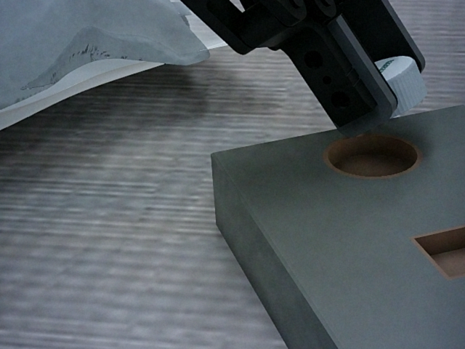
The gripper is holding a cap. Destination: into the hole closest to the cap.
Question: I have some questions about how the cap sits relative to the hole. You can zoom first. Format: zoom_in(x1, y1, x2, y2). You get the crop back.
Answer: zoom_in(285, 40, 465, 220)
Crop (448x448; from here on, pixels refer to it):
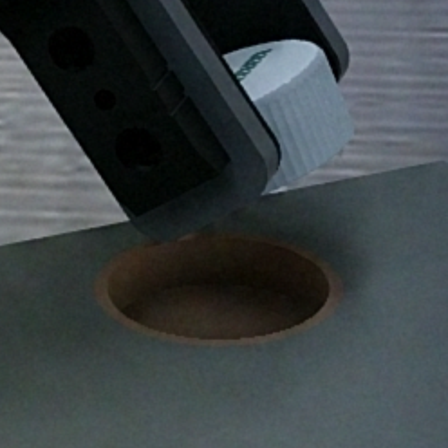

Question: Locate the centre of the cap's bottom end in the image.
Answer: (250, 165)

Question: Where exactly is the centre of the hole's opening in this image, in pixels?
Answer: (217, 286)

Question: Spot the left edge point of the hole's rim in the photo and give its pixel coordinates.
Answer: (106, 285)

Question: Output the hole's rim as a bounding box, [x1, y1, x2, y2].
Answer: [107, 238, 329, 339]

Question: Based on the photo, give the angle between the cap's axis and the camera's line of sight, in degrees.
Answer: 73

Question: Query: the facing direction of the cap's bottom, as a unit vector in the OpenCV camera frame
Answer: [0.39, 0.87, 0.30]

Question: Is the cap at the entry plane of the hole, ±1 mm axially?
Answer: No

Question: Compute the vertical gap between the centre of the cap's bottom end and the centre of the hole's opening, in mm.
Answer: 16

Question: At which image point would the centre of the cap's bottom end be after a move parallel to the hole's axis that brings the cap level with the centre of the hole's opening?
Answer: (248, 268)

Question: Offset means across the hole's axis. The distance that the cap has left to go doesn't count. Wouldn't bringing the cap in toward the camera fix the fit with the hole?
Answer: Yes

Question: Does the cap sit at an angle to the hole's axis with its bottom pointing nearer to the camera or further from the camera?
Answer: Nearer

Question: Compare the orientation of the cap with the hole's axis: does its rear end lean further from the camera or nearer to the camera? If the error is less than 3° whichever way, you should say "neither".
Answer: Further

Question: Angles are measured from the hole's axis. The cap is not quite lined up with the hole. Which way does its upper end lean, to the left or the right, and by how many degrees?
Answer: To the left, 21°

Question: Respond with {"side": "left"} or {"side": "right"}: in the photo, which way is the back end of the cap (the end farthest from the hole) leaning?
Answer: {"side": "left"}
